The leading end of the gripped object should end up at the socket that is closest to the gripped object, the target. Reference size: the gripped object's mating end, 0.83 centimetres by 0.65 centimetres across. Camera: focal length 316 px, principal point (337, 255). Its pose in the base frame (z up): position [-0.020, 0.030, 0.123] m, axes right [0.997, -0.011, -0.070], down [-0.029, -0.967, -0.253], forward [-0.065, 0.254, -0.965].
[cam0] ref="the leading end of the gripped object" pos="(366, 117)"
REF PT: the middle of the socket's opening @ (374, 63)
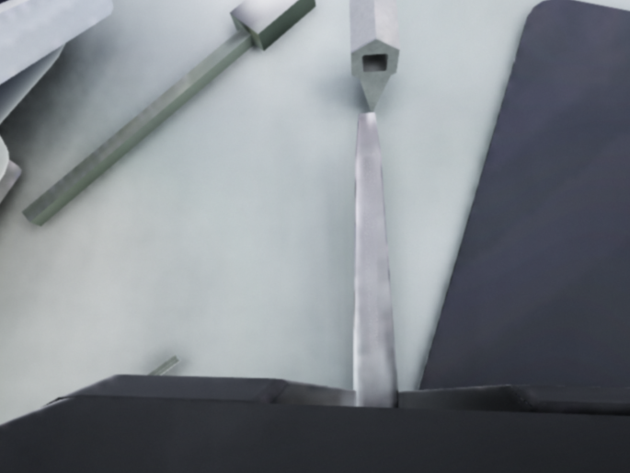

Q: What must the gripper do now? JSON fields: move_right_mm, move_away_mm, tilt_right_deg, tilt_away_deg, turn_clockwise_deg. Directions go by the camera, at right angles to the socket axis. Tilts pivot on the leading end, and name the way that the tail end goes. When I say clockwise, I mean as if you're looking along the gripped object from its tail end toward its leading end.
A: {"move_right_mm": 3.6, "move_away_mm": 0.1, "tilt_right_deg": 0, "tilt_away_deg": -3, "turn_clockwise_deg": 4}
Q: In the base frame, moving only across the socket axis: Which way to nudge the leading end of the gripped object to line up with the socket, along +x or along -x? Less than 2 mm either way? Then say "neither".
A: +x
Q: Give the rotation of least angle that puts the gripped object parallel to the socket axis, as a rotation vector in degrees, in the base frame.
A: [-3, 0, 0]
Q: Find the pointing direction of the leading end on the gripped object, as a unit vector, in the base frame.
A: [0.00, 1.00, 0.05]
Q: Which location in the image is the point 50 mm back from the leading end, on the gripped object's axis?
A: (371, 256)
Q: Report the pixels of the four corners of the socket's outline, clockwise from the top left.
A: (362, 55), (388, 53), (386, 70), (361, 72)
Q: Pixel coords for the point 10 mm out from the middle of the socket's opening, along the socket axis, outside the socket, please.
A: (375, 85)
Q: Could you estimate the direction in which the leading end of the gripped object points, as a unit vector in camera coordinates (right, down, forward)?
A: [-0.01, -0.98, 0.21]
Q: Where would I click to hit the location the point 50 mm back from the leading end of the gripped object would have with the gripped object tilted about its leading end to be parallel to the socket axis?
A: (372, 255)
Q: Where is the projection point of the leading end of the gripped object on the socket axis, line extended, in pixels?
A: (377, 116)
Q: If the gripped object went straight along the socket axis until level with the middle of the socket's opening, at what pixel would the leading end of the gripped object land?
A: (364, 64)
